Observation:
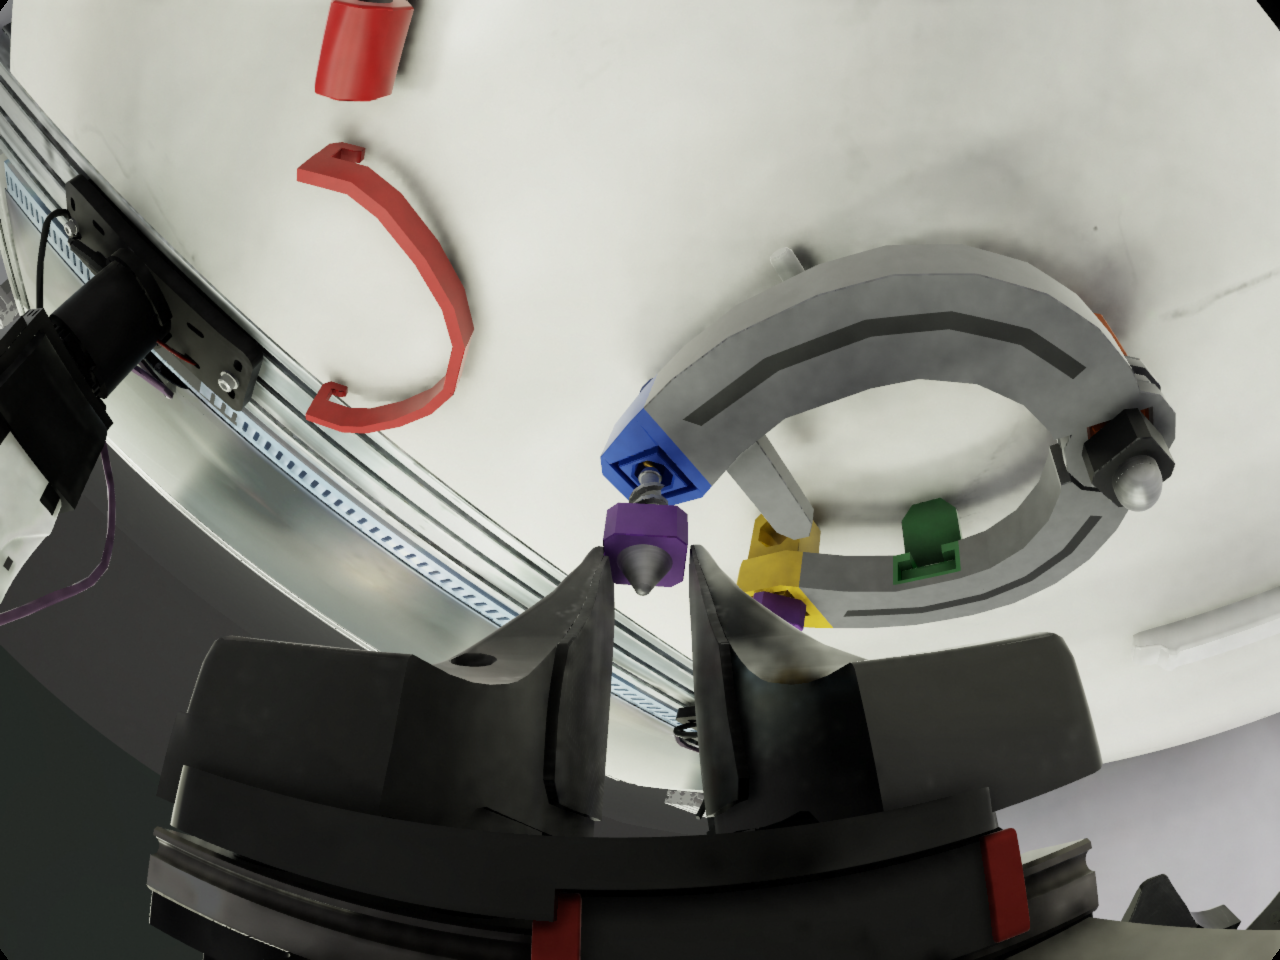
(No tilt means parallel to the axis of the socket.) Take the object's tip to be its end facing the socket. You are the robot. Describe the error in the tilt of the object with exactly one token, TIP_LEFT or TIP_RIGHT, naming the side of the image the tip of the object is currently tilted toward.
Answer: TIP_LEFT
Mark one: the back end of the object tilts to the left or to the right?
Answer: right
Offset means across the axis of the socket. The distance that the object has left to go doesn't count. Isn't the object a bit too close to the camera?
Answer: Yes
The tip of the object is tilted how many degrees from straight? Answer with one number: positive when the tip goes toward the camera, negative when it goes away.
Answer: -9°
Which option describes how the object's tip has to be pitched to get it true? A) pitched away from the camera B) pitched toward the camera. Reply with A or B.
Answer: B
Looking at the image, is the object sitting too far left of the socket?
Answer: Yes
